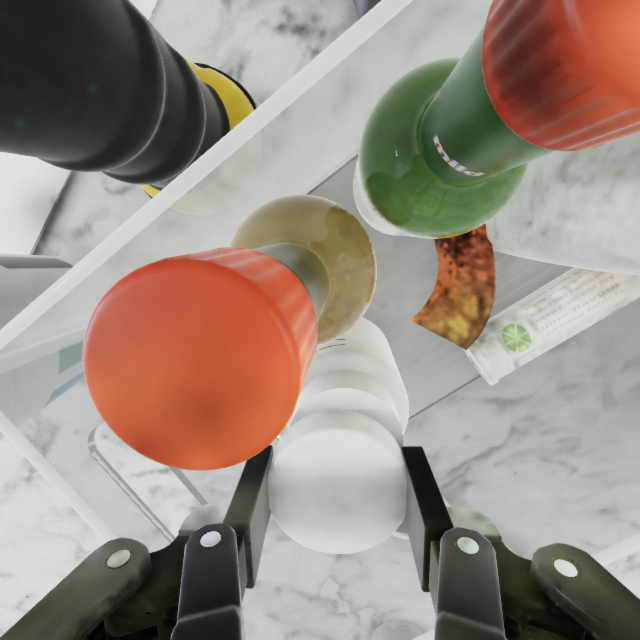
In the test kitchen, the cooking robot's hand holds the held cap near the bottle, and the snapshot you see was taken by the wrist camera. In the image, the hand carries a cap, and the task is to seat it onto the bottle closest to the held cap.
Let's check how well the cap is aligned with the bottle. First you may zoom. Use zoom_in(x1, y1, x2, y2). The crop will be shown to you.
zoom_in(230, 340, 450, 560)
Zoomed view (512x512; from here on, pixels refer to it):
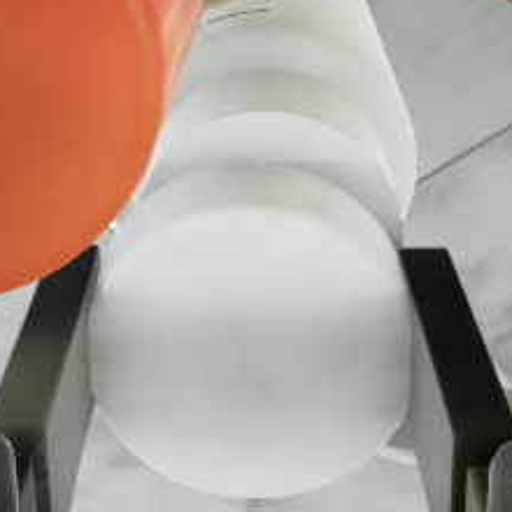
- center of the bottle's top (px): (267, 235)
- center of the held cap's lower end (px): (250, 301)
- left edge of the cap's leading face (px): (97, 295)
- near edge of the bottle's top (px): (271, 111)
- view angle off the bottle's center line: 31°
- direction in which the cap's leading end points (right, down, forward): [0.04, -0.22, 0.97]
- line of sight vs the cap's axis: 35°
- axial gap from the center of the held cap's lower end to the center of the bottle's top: 1.9 mm
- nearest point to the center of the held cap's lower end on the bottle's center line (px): (267, 242)
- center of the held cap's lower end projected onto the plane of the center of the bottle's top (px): (250, 294)
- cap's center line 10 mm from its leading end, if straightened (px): (248, 344)
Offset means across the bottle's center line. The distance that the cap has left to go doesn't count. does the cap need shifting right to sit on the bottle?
yes
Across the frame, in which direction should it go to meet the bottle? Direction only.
right
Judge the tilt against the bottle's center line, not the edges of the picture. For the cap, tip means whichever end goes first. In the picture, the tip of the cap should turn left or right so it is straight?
right
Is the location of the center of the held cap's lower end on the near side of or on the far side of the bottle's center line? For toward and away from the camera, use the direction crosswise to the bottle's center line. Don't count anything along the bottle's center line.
far side
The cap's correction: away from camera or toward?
Toward the camera.
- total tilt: 2°
